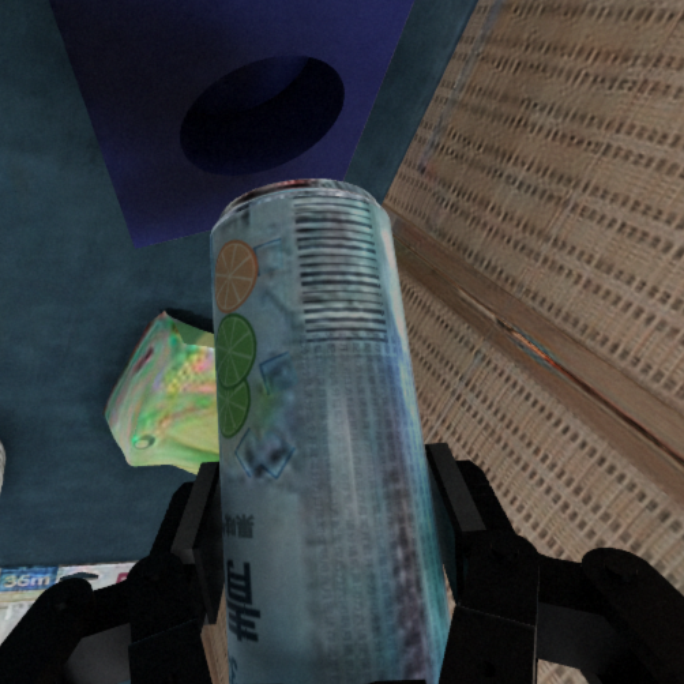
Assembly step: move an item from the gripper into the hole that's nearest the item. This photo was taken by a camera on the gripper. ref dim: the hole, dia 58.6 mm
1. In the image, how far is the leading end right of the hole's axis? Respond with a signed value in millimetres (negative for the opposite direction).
-1

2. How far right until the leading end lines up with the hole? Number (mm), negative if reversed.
1

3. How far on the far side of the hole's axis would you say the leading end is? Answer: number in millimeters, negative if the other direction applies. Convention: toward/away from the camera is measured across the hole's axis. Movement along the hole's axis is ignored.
-4

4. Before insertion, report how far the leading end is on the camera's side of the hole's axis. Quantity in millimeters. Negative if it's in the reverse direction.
4

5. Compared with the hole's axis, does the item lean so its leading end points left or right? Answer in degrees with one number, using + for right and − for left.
14

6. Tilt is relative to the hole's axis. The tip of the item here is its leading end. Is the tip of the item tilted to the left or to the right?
The tip is tilted to the right.

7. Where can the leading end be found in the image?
(297, 219)

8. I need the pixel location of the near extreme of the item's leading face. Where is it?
(283, 179)

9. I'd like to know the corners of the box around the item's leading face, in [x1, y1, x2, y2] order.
[218, 176, 377, 251]

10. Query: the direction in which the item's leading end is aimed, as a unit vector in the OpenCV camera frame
[-0.07, -0.95, 0.29]

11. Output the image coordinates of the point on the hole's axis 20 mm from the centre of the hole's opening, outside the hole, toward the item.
(282, 172)

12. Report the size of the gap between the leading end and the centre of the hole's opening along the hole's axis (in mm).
40 mm

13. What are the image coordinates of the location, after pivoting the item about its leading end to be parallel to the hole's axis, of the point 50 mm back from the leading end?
(354, 369)

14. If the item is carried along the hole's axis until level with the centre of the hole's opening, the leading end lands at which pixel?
(258, 117)
